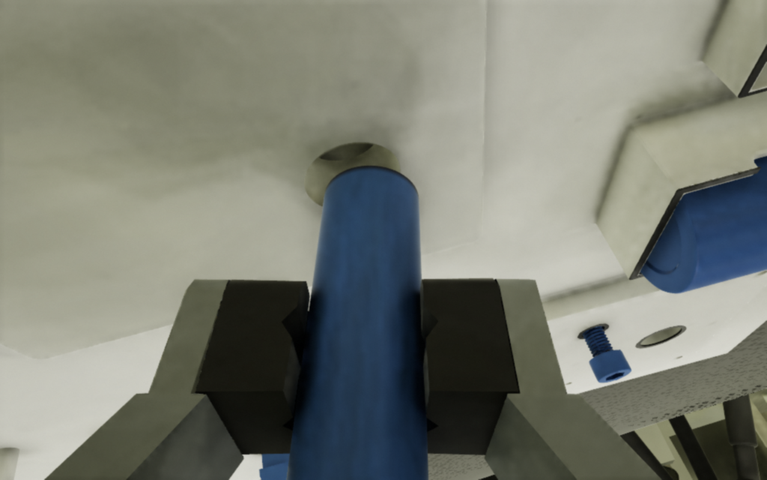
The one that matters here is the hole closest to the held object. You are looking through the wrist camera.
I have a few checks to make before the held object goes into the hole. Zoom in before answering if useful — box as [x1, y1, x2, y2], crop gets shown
[120, 30, 570, 480]
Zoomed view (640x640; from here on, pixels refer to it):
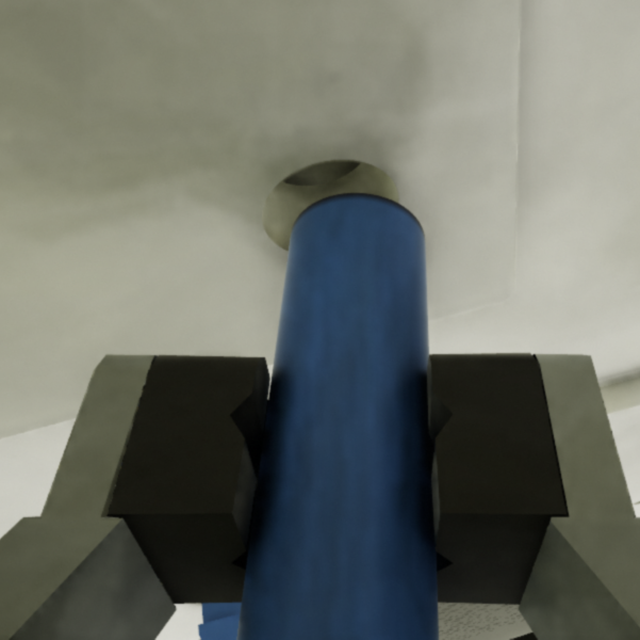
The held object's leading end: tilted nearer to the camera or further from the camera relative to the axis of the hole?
Further
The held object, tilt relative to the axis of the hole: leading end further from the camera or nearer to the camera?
Further
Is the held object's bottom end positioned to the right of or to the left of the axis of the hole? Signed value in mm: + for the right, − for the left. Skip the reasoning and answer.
2.3
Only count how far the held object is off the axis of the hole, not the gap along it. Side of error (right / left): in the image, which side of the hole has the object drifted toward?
Right
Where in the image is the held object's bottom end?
(358, 239)
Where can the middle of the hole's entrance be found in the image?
(331, 212)
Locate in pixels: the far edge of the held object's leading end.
(367, 283)
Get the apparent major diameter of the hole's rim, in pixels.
137
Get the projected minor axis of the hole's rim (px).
92
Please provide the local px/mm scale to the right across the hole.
8.1
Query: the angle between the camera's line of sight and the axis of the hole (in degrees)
48
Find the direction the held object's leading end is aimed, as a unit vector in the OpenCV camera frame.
[0.02, -0.78, 0.63]
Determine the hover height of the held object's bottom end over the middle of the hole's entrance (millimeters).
5.0
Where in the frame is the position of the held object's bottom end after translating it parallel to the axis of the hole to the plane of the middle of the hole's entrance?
(350, 209)
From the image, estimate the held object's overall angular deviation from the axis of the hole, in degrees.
14
